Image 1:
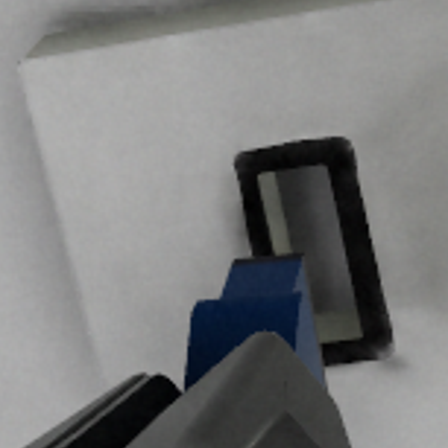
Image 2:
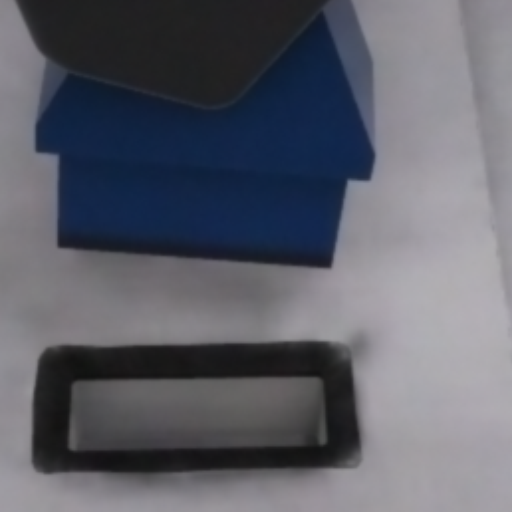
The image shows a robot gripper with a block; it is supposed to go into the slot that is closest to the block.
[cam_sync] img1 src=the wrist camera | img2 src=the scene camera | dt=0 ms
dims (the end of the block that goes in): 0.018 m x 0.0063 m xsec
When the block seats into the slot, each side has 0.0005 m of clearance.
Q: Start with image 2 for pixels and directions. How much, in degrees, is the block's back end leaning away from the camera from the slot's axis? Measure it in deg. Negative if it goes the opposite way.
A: 0

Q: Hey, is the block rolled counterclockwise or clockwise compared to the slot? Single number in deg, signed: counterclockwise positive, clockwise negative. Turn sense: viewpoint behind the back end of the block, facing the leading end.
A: -3

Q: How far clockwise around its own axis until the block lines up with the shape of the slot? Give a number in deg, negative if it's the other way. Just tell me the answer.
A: -3

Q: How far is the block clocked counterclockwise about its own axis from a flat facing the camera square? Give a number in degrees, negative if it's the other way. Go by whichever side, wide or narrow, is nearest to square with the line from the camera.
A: 1

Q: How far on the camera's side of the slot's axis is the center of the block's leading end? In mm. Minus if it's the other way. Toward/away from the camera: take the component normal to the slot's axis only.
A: -0.5

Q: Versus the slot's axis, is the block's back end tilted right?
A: Yes

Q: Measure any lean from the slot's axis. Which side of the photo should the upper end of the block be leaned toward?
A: The left.
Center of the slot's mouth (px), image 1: [310, 258]
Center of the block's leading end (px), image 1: [284, 345]
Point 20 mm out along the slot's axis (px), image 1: [279, 345]
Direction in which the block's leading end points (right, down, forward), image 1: [0.16, -0.47, 0.87]
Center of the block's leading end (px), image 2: [198, 223]
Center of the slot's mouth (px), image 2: [199, 409]
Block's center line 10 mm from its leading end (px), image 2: [209, 117]
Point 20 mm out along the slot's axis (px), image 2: [199, 232]
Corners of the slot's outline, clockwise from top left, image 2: [72, 373], [324, 370], [328, 446], [67, 452]
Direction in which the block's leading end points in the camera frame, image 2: [-0.20, 0.67, 0.71]
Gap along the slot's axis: 20.3 mm
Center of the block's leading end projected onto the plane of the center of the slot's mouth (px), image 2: [198, 404]
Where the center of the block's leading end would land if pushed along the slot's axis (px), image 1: [315, 257]

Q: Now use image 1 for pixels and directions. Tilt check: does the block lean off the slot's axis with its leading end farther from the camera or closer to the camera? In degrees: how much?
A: 3 deg closer

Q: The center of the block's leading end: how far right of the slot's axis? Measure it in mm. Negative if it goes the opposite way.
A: 0.4
